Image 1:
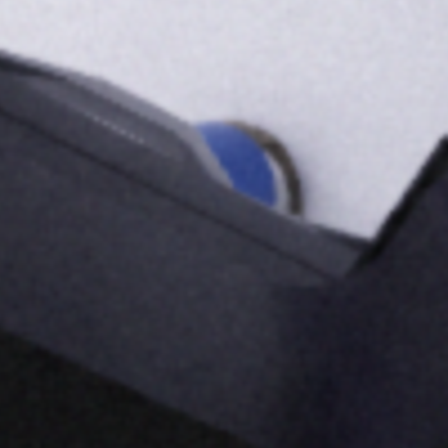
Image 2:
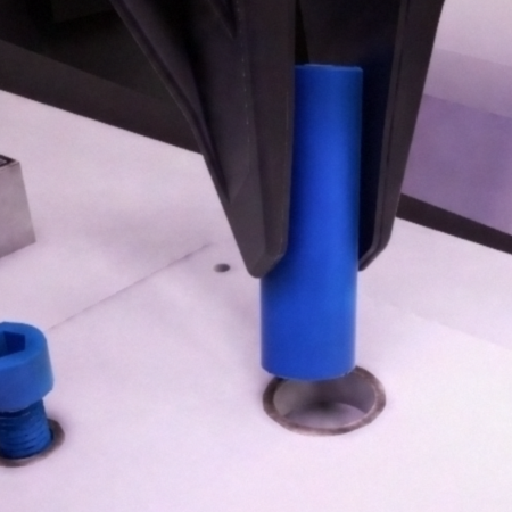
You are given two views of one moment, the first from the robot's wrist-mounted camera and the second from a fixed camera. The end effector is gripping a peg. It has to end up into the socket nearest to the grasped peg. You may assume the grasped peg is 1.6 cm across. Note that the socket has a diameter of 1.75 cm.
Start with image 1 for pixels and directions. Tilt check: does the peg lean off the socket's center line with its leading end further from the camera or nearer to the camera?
Further

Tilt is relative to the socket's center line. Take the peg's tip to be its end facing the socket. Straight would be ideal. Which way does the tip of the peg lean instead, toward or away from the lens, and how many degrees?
Away from the lens, 10.5°

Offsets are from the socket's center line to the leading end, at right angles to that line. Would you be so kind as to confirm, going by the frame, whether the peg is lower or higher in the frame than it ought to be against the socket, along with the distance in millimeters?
Higher, 1.9 mm

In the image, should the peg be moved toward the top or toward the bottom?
Bottom

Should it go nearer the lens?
No

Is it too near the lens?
Yes

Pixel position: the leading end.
(212, 191)

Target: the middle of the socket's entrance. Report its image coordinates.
(223, 210)

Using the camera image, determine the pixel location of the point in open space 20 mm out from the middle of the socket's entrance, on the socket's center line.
(126, 184)

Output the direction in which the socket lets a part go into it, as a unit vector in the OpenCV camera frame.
[0.58, 0.15, 0.80]

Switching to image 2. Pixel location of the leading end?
(308, 366)

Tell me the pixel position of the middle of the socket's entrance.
(324, 396)

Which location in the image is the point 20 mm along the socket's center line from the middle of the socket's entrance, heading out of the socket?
(323, 297)

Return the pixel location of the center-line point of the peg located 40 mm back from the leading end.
(310, 124)

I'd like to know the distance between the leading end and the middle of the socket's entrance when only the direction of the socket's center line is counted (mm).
6.4 mm

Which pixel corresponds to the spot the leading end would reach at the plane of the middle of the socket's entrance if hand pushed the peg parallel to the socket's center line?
(309, 396)

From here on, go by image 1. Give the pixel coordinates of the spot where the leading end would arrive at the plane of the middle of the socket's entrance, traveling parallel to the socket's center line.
(240, 199)

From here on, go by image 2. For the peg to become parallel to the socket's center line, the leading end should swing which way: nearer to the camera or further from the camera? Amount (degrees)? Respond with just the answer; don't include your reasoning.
Further, 16.5°

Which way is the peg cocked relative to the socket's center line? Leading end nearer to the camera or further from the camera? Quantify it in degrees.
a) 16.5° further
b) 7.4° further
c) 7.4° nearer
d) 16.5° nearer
d

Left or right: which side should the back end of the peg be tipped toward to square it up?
Left
